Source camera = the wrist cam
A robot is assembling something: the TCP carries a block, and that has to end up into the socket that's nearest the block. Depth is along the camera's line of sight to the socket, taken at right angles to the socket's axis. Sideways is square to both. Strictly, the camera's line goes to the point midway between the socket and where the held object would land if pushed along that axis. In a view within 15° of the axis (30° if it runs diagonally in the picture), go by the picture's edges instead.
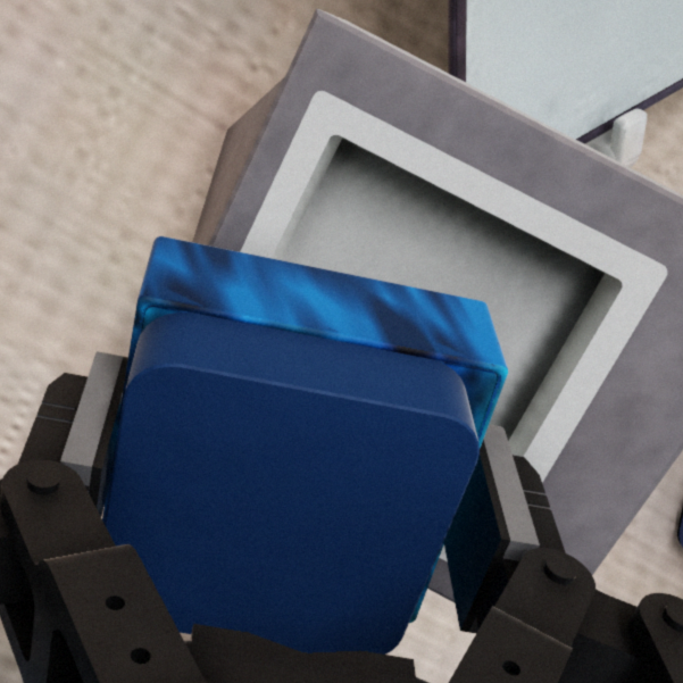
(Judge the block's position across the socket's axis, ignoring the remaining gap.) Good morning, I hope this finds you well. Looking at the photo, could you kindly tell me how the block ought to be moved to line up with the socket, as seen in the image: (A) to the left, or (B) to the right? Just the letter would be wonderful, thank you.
B
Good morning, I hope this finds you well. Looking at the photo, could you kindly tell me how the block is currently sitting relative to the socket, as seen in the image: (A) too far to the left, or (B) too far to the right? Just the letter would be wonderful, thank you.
A
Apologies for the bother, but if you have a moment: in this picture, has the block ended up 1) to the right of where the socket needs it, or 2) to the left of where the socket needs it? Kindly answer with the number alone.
2
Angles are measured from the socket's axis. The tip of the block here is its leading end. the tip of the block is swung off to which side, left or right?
left
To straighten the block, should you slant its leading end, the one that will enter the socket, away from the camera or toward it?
away
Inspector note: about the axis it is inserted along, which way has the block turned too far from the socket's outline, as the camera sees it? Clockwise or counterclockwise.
counterclockwise
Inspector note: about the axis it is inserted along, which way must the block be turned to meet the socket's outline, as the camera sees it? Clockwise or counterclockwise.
clockwise
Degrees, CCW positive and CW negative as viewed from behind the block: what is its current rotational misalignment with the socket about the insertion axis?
12°
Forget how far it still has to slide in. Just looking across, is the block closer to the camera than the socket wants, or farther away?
farther away
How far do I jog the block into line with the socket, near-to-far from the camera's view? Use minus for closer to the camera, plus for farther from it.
-16.1 mm
